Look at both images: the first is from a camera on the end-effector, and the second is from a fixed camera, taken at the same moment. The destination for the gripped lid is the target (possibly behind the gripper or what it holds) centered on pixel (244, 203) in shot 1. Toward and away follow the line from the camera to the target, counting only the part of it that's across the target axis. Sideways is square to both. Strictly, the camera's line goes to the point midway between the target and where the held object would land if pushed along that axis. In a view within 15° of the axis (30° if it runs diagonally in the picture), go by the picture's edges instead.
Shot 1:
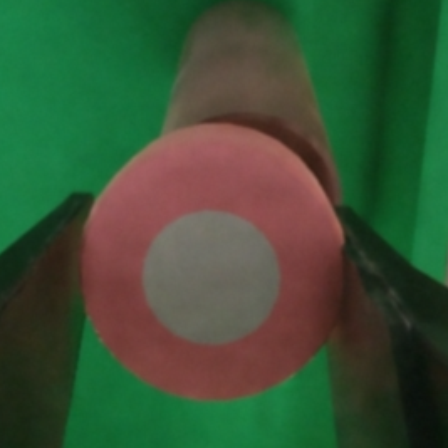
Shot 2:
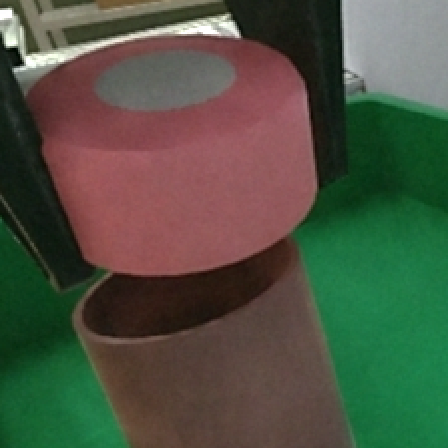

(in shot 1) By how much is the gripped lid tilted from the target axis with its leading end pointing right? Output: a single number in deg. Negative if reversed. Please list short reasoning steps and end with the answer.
Leading end at (216, 238)
20 mm back along its center line: (212, 268)
If it were straight, that would be at (213, 298)
The difference has a component of 1.2 px left
At about 6.02 px/mm, that's 1.2 / 6.02 = 0.2 mm
Its rear end leans asin(0.2 / 20) = 1° that way, so its leading end points right
So: +1
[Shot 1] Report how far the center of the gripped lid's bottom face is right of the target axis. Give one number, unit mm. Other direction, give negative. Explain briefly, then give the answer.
Leading end at (216, 238), target at (244, 203)
Gap along the axis ≈ 16.0 mm
Pushed straight on, it lands at (218, 200)
Its miss has a component of 25.8 px left
Scale that way ≈ 4.73 px/mm
Offset = 25.8 / 4.73 = 5.5 mm
So: -5.5
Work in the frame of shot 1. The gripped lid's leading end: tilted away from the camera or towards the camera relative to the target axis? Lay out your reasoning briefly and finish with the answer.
If it were straight, the gripped lid would be seen about 30° from end-on
It's seen about 15° from end-on
Its rear end leans 30 - 15 = 15° towards the camera, so its leading end points away from the camera
So: away
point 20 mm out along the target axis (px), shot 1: (245, 252)
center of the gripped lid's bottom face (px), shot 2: (195, 195)
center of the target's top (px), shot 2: (191, 277)
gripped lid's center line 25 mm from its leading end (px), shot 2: (167, 78)
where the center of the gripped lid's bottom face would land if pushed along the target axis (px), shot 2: (220, 266)
